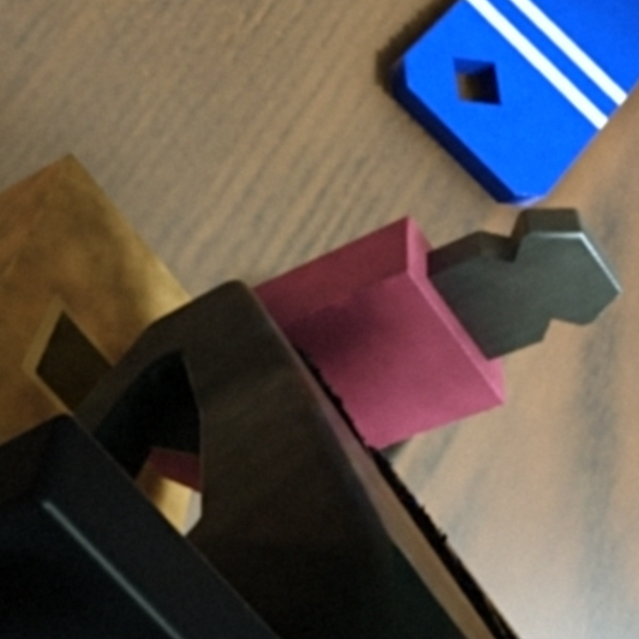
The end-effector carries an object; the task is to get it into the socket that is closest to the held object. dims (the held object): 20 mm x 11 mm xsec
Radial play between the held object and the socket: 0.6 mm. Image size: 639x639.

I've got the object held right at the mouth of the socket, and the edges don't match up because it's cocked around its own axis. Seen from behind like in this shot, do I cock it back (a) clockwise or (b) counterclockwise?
b

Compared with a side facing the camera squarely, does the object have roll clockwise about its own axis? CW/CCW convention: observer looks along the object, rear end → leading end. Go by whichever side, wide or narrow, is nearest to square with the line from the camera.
no

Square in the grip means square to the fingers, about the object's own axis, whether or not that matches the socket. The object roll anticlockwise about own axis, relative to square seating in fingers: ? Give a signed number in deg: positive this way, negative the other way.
-1

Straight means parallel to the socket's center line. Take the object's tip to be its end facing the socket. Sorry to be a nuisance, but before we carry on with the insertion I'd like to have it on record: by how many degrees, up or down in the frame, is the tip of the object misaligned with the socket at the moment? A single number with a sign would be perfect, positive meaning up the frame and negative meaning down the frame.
-2°

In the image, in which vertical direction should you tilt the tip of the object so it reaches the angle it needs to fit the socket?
Up

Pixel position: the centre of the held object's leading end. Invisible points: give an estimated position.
[155, 430]

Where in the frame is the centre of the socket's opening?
[97, 393]

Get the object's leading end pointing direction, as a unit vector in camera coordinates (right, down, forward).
[-0.76, 0.45, 0.46]

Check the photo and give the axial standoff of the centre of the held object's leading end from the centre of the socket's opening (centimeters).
0.6

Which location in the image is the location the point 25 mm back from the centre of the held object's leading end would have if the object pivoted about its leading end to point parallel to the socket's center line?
[321, 370]

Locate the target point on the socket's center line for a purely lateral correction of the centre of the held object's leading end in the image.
[134, 378]
